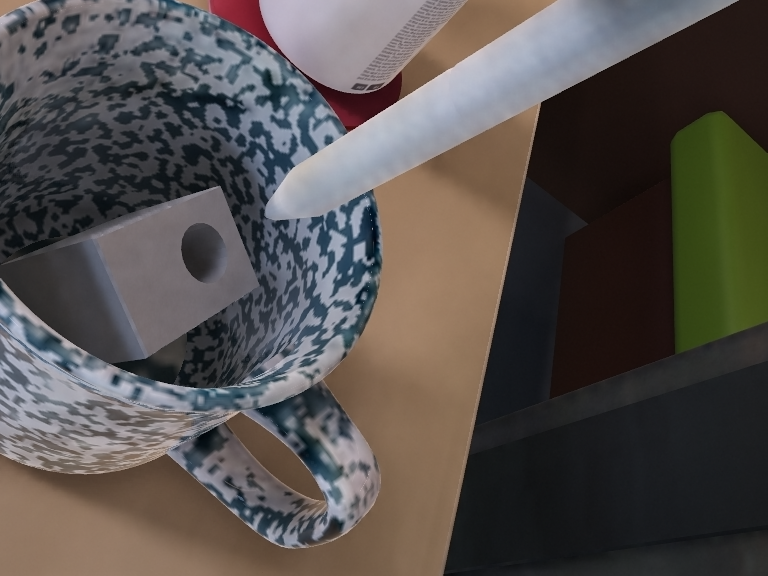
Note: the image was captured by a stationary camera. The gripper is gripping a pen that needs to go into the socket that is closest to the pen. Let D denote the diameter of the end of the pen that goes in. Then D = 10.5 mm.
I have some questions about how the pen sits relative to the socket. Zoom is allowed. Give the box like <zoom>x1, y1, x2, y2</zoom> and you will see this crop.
<zoom>110, 30, 540, 460</zoom>
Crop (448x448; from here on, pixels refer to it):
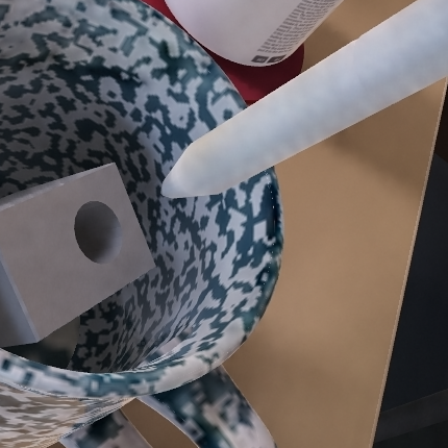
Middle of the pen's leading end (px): [163, 192]
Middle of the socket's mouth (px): [99, 232]
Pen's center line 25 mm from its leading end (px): [236, 151]
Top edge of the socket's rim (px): [90, 201]
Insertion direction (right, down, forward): [-0.83, 0.14, 0.53]
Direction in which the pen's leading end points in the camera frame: [-0.63, 0.22, 0.74]
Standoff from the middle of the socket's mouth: 24.3 mm
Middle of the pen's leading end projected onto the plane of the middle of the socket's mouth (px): [79, 214]

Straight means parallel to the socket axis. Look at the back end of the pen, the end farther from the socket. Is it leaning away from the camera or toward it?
Toward it

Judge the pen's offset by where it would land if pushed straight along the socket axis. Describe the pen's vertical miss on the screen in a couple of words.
Too far up

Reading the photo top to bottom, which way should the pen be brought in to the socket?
Toward the bottom

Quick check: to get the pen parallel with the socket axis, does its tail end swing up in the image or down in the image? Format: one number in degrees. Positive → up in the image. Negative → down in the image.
-8

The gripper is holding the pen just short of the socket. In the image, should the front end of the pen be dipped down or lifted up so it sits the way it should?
up

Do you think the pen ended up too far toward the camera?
Yes

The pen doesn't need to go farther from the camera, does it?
Yes, it does.
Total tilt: 17°
